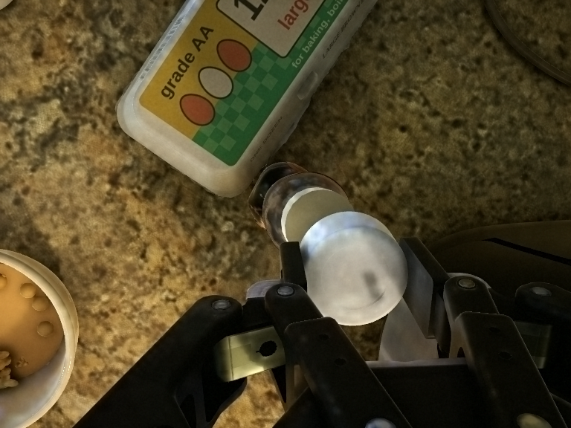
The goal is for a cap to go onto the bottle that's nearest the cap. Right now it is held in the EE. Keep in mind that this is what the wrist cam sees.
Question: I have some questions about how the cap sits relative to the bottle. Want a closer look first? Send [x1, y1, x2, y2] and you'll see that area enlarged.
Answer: [240, 140, 440, 340]
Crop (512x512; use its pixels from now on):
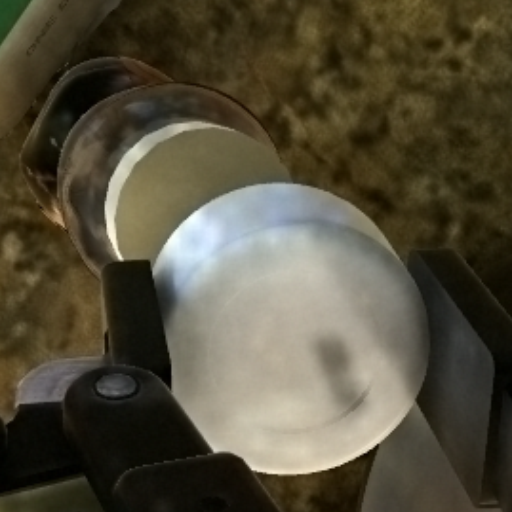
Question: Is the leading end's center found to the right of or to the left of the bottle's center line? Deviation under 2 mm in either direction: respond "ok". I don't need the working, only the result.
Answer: right
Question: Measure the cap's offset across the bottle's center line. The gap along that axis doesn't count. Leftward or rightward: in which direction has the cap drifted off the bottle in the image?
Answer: Rightward
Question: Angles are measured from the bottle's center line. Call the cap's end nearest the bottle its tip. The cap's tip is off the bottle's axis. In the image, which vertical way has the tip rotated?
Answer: Up
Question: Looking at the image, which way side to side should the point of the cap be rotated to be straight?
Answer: Left
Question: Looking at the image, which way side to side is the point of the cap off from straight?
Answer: Right
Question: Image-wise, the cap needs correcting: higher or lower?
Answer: Higher
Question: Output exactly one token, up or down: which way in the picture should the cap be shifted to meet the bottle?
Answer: up
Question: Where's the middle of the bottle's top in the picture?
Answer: [208, 222]
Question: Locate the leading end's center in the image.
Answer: [274, 307]
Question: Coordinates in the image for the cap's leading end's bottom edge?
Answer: [269, 426]
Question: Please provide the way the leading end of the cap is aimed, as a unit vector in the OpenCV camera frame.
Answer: [-0.02, -0.24, 0.97]
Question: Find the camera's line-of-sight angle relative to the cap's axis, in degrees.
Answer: 22 degrees
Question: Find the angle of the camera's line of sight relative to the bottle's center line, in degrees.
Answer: 15 degrees
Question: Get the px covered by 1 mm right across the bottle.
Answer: 5.3
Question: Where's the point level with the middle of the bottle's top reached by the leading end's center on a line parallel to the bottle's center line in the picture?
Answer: [228, 267]
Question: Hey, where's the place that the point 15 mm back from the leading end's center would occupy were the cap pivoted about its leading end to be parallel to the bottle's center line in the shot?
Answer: [300, 331]
